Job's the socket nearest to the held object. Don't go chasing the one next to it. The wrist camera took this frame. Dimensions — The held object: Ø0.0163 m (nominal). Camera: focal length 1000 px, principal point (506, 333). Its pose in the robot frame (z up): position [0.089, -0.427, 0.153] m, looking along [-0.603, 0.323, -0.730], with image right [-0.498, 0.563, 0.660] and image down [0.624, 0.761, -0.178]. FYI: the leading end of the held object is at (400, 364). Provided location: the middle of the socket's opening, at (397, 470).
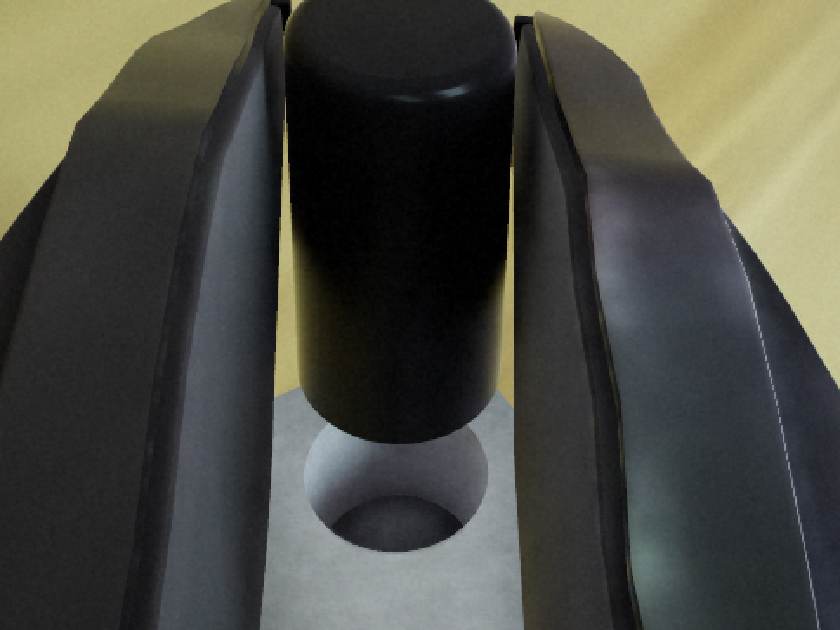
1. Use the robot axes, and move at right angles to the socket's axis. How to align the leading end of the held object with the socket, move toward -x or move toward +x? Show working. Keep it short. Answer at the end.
Move to the right ≈ -0.3 mm, along [-0.56, 0.59, 0.58]
Move further from the camera ≈ 1.9 mm, along [-0.83, -0.40, -0.39]
x: -0.3 × -0.56 + 1.9 × -0.83 = -1.4 mm
So: -x

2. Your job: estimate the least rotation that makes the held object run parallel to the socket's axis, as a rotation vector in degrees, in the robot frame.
[-1, 1, 1]

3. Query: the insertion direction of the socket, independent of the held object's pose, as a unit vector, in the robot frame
[0.00, 0.70, -0.72]

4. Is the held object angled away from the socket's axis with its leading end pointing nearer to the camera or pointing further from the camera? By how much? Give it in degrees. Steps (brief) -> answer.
If it were straight, the held object would be seen about 39° from end-on
It's seen about 41° from end-on
Its back end leans 41 - 39 = 2° further from the camera, so its leading end points nearer to the camera
So: nearer, 2°

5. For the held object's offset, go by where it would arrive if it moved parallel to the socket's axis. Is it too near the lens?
Yes

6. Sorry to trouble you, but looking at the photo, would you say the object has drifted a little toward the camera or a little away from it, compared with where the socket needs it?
toward
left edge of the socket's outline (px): (304, 471)
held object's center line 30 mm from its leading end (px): (401, 31)
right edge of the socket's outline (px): (488, 469)
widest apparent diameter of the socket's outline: 184 px
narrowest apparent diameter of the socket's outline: 154 px
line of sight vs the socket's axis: 33°
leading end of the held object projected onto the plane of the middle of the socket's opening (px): (399, 487)
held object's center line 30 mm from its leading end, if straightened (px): (401, 38)
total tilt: 1°
